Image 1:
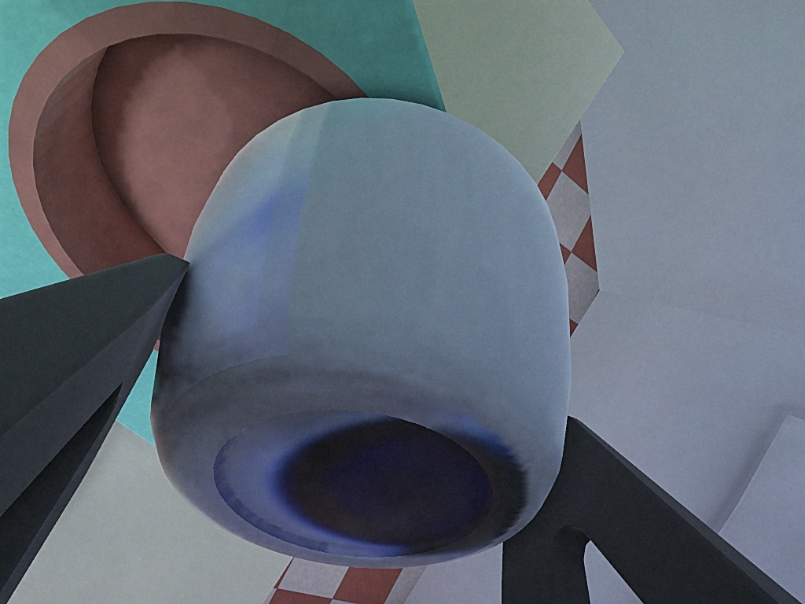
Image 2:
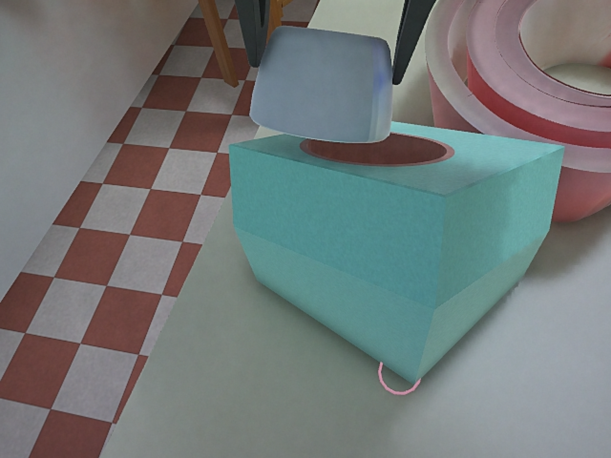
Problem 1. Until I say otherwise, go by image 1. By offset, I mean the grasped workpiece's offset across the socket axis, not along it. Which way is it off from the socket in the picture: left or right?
Right
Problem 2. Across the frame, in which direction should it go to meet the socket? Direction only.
left
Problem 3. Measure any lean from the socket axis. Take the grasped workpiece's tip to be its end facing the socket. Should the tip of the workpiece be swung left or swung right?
It should be swung left.
